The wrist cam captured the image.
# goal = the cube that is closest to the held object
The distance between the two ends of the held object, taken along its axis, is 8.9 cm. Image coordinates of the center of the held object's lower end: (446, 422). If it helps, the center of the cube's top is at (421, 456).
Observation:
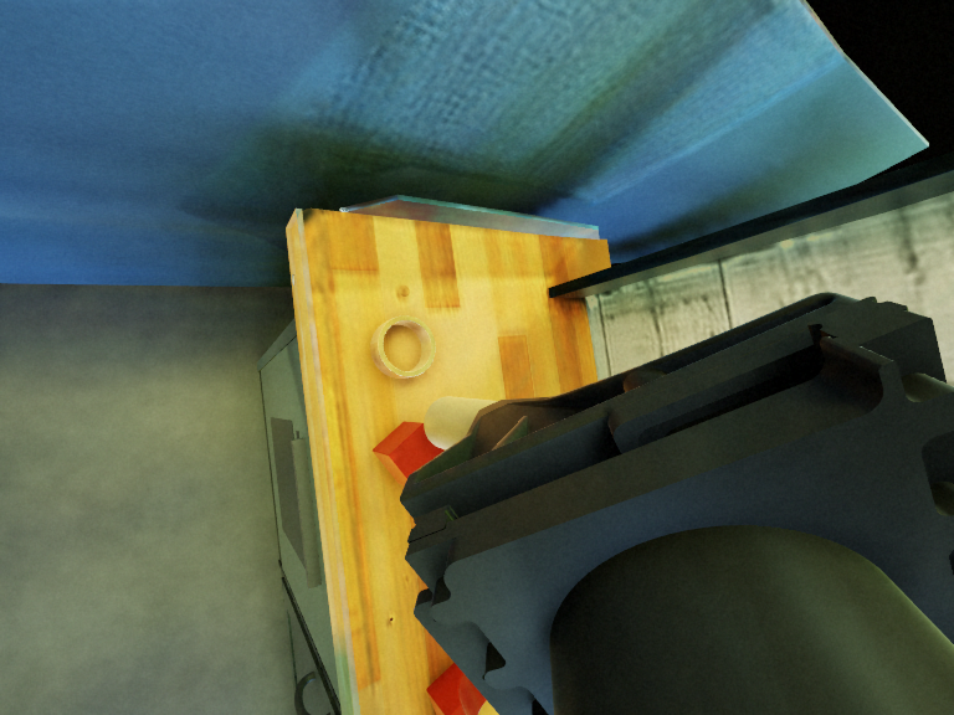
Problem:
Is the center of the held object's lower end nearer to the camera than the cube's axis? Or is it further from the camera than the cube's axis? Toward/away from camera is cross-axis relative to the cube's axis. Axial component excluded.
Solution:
Further

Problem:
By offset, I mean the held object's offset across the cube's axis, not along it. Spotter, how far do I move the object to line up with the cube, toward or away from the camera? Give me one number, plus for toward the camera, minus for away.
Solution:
+2.3 mm

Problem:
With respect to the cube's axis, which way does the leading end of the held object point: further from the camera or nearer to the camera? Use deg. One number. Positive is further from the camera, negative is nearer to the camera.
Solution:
0

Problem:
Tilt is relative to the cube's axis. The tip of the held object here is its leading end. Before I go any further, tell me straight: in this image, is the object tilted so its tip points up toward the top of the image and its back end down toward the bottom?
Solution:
Yes

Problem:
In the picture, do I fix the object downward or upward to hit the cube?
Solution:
Fix it downward in the picture.

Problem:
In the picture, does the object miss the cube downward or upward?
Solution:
It misses upward in the picture.

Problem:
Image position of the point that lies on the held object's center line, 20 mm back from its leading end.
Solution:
(464, 426)

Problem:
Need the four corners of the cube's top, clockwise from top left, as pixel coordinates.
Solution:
(388, 455), (424, 422), (450, 458), (417, 492)

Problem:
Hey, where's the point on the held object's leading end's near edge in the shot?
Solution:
(423, 418)

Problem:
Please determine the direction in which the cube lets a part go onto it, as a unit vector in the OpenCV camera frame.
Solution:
[-0.55, 0.11, 0.83]

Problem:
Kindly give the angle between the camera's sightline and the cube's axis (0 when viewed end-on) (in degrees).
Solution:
26 deg

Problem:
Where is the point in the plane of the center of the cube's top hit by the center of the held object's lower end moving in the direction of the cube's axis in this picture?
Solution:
(430, 421)

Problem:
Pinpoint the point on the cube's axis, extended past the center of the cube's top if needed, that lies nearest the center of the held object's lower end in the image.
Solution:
(437, 460)

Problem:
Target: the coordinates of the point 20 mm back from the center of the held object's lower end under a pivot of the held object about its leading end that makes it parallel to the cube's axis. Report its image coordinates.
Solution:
(465, 423)
